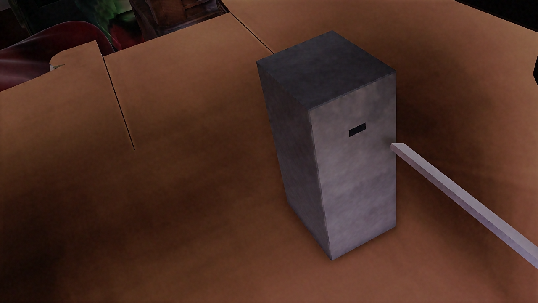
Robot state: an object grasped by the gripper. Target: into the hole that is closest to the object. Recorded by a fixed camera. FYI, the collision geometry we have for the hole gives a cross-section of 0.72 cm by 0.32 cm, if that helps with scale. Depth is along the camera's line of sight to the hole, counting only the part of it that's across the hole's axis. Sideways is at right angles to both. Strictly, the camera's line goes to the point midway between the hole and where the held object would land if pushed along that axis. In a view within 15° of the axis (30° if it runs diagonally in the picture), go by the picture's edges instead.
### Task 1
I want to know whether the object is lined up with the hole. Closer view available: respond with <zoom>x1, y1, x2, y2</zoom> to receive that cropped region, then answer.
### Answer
<zoom>290, 60, 450, 220</zoom>
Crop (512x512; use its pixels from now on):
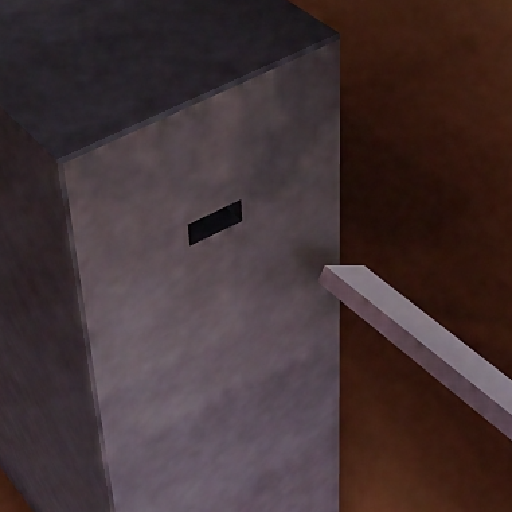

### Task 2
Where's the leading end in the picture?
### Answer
[340, 273]

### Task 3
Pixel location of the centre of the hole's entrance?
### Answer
[215, 222]

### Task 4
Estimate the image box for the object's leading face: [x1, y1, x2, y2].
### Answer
[317, 265, 363, 281]

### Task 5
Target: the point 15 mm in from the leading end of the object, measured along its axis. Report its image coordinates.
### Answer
[439, 352]

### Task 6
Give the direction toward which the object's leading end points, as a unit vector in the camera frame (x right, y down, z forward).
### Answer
[-0.46, -0.53, 0.71]

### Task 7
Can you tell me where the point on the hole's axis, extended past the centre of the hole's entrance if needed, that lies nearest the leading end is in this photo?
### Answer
[299, 295]

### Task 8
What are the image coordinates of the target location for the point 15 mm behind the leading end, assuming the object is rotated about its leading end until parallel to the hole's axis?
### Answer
[436, 352]

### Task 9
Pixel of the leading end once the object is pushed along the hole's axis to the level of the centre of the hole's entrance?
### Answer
[254, 202]

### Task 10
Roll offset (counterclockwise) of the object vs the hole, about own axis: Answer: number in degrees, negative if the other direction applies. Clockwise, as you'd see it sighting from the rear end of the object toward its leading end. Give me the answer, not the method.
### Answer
-29

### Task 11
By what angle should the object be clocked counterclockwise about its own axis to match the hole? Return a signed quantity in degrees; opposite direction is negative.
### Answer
29

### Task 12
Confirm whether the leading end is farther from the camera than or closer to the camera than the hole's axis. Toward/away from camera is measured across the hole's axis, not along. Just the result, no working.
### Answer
farther

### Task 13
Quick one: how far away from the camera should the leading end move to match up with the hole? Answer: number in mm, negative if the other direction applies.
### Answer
-3
